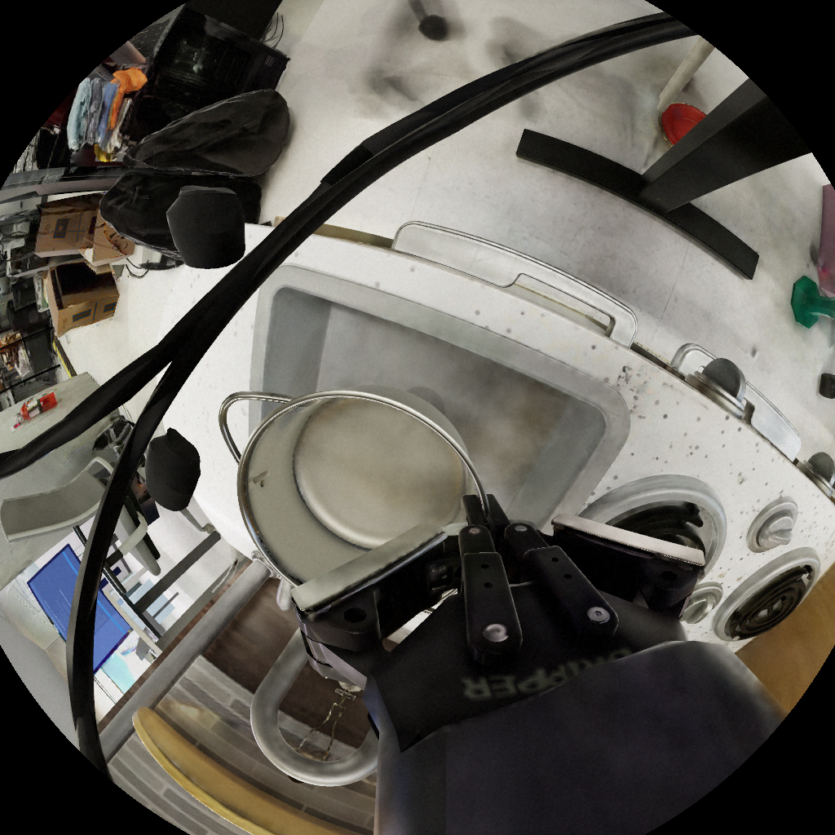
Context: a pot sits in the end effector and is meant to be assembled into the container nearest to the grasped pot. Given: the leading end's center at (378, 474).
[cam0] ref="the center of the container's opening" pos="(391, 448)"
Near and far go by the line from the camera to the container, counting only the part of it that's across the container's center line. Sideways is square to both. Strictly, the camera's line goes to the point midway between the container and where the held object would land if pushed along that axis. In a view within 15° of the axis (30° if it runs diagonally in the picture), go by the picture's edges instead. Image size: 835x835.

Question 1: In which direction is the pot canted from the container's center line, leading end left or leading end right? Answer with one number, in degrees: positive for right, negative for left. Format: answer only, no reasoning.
-5
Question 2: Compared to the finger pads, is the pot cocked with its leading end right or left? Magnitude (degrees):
right, 6 degrees
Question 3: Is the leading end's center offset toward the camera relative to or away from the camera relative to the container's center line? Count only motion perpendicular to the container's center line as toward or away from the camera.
away
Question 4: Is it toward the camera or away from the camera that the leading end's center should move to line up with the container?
toward
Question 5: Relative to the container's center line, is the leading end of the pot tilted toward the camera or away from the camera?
away
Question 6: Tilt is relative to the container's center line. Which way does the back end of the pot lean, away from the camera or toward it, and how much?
Toward the camera, 16 degrees.
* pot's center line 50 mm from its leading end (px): (358, 513)
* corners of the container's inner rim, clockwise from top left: (273, 282), (614, 417), (496, 582), (259, 462)
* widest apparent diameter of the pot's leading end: 160 px
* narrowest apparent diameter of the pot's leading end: 142 px
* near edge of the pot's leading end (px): (427, 410)
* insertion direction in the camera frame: [0.32, -0.39, 0.86]
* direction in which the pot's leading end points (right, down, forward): [0.10, -0.24, 0.96]
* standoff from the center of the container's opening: 13.8 mm
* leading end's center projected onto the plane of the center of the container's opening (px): (386, 463)
